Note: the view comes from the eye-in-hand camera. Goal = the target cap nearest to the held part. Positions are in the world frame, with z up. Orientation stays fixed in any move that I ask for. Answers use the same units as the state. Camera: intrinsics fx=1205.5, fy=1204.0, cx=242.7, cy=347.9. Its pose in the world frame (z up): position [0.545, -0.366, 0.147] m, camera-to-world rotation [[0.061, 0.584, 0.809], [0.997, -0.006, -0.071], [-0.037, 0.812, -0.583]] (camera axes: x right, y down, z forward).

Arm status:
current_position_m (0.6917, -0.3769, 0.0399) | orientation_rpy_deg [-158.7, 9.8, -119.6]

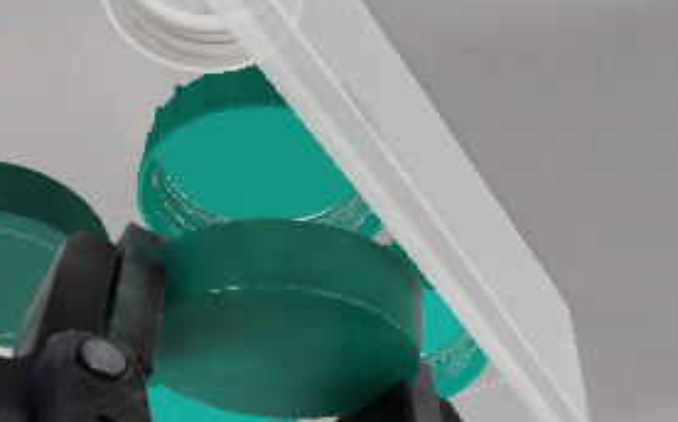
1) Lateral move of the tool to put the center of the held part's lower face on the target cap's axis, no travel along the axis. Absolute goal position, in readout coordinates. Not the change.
(0.6965, -0.3802, 0.0399)
